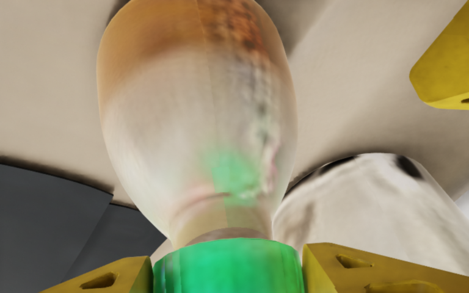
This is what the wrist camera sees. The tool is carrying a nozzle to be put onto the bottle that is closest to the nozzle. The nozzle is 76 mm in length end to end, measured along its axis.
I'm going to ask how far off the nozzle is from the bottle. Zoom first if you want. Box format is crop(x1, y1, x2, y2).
crop(50, 43, 300, 293)
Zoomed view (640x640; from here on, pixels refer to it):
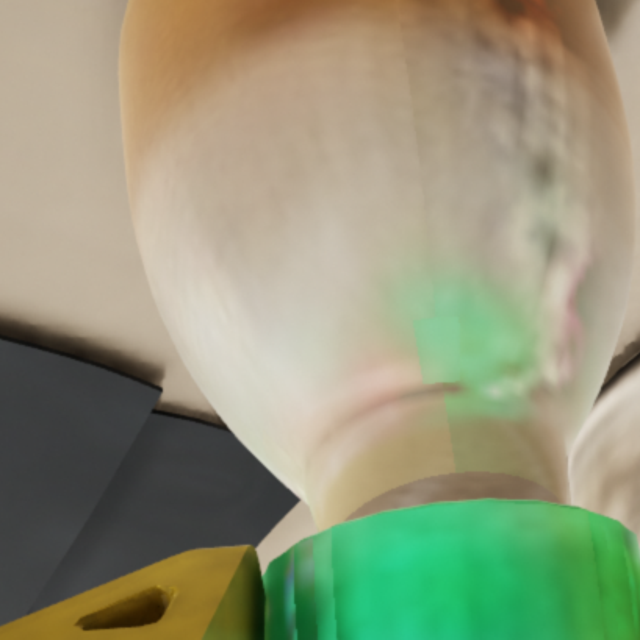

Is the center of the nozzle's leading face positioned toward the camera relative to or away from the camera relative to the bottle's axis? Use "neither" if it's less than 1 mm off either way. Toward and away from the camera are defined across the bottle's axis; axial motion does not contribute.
Toward

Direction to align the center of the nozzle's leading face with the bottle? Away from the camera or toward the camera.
Away

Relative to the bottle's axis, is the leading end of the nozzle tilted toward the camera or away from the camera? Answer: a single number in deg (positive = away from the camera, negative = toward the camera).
-12.5

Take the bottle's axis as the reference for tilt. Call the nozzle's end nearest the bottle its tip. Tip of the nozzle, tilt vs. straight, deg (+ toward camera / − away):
12.5°

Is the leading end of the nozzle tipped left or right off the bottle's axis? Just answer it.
Right

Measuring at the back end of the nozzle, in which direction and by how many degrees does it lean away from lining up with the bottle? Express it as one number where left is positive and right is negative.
+4.6°

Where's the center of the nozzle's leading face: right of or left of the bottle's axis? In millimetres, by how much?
Left, 0.1 mm

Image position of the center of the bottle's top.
(448, 543)

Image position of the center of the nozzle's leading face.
(451, 564)

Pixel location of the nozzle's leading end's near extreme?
(435, 497)

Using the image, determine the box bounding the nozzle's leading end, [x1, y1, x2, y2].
[260, 493, 639, 618]

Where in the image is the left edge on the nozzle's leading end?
(263, 584)

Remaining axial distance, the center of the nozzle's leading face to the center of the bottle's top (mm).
10.9 mm
